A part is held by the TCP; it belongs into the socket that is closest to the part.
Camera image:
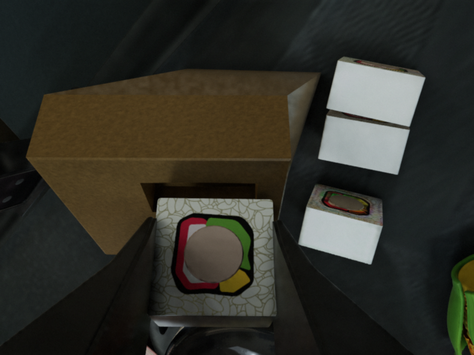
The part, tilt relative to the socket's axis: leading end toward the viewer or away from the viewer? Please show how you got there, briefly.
If it were straight, the part would be seen about 65° from end-on
It's seen about 67° from end-on
Its rear end leans 67 - 65 = 2° away from the viewer, so its leading end points toward the viewer
So: toward
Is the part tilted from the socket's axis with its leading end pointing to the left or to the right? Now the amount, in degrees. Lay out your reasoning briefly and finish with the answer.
Leading end at (216,211)
30 mm back along its center line: (213,300)
If it were straight, that would be at (213,300)
The difference has a component of 0.5 px to the right
At about 3.24 px/mm, that's 0.5 / 3.24 = 0.2 mm
Its rear end leans asin(0.2 / 30) = 0° that way
So: 0°
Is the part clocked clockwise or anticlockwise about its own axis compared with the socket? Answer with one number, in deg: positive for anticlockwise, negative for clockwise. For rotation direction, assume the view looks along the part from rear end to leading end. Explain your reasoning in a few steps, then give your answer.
Across its leading end, its midline runs from (162,210) to (269,211)
Matched to the socket, that would run from (162,211) to (270,211)
So it's rolled about 1° clockwise
So: -1
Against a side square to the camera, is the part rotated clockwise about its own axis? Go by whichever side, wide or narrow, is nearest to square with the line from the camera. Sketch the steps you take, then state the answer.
Across its leading end, its midline runs from (162,210) to (269,211)
Square to the camera, that would run from (161,209) to (269,212)
So it's rolled about 2° anticlockwise
So: no
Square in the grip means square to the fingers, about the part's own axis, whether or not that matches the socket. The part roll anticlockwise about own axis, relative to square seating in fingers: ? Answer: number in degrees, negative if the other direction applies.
+1
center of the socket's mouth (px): (201,198)
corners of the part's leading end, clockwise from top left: (157,197), (272,199), (267,223), (165,221)
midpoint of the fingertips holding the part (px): (217,236)
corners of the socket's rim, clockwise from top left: (139,182), (258,182), (255,213), (152,212)
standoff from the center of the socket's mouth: 5.4 mm
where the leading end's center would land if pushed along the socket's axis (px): (216,197)
